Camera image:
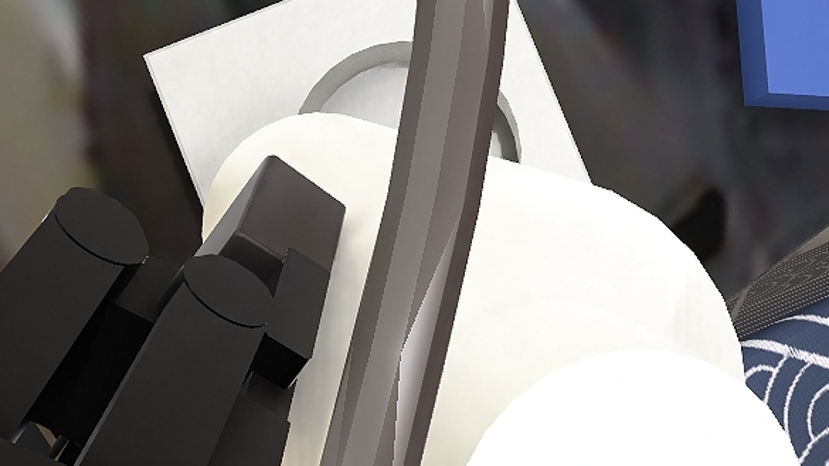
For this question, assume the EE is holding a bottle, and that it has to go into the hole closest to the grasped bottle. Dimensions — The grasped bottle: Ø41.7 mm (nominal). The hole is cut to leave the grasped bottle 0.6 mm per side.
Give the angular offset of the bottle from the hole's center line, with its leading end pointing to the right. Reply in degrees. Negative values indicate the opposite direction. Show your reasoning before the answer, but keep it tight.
Leading end at [320, 228]
50 mm back along its center line: [352, 259]
If it were straight, that would be at [289, 209]
The difference has a component of 62.7 px to the right
At about 6.62 px/mm, that's 62.7 / 6.62 = 9.5 mm
Its back end leans asin(9.5 / 50) = 11° that way, so its leading end points to the left
Final answer: -11
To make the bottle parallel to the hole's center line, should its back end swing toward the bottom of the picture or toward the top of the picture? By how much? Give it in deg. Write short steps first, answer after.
Leading end at [320, 228]
50 mm back along its center line: [352, 259]
If it were straight, that would be at [289, 209]
The difference has a component of 49.3 px toward the bottom of the picture
At about 6.57 px/mm, that's 49.3 / 6.57 = 7.5 mm
Its back end leans asin(7.5 / 50) = 9° that way, so its leading end points toward the top of the picture
Final answer: up, 9 degrees
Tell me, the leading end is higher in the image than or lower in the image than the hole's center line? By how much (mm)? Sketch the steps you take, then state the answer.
Leading end at [320, 228], hole at [406, 154]
Gap along the axis ≈ 8.1 mm
Pushed straight in, it lands at [324, 230]
Its miss has a component of 76.0 px toward the bottom of the picture
Scale that way ≈ 5.35 px/mm
Offset = 76.0 / 5.35 = 14.2 mm
Final answer: lower, 14.2 mm
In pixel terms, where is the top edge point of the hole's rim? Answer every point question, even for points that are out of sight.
[407, 40]
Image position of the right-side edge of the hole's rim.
[521, 155]
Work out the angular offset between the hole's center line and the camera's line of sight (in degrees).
6 degrees
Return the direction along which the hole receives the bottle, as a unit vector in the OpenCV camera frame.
[-0.05, 0.10, 0.99]
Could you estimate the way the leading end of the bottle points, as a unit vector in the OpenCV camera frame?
[-0.24, -0.05, 0.97]
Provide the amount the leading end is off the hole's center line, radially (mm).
20.6 mm
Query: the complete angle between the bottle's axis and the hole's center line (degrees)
14 degrees
